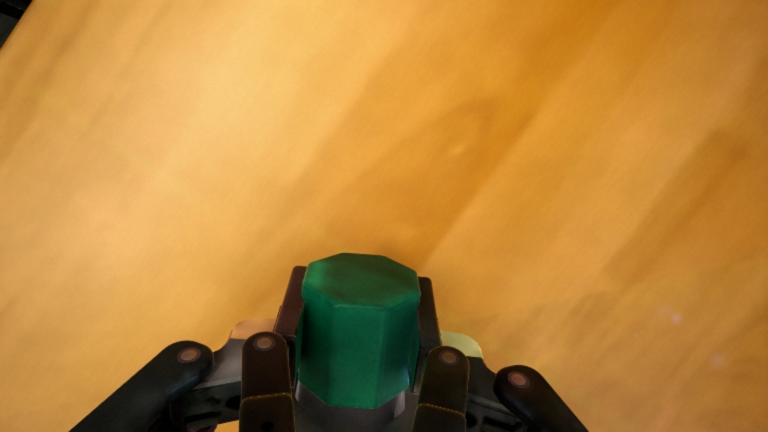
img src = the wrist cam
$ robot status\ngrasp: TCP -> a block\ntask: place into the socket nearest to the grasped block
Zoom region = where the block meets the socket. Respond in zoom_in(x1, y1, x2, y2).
zoom_in(230, 192, 470, 432)
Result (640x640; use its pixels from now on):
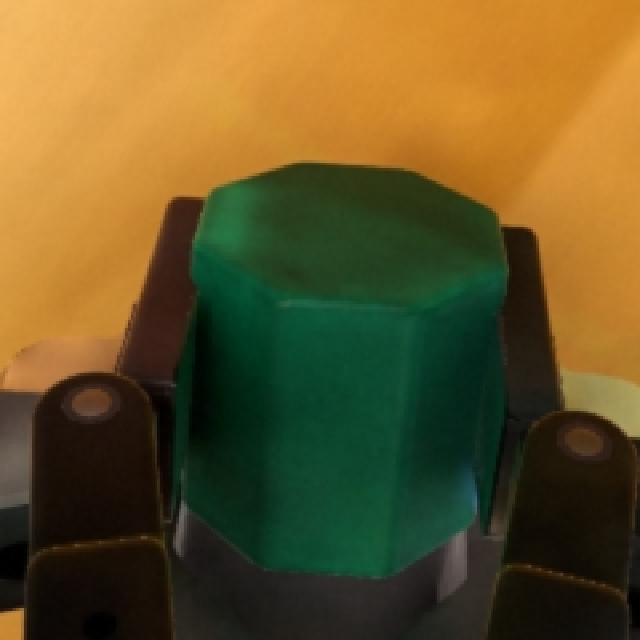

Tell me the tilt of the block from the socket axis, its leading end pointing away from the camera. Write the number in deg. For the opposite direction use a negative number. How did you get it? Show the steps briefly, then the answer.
Leading end at [330, 478]
30 mm back along its center line: [348, 279]
If it were straight, that would be at [360, 312]
The difference has a component of 35.1 px farther from the camera
At about 5.55 px/mm, that's 35.1 / 5.55 = 6.3 mm
Its tail end leans asin(6.3 / 30) = 12° that way, so its leading end points closer to the camera
Answer: -12

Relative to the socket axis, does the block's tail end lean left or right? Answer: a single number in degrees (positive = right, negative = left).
-4

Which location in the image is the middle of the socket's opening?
[324, 514]

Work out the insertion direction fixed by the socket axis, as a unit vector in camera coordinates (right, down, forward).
[-0.15, 0.83, 0.53]

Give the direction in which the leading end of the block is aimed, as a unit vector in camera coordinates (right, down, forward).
[-0.09, 0.94, 0.34]

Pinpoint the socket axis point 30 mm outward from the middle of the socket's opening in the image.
[353, 355]

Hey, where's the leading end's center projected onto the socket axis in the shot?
[331, 479]

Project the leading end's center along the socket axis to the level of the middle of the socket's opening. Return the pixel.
[324, 513]

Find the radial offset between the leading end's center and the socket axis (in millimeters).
0.2
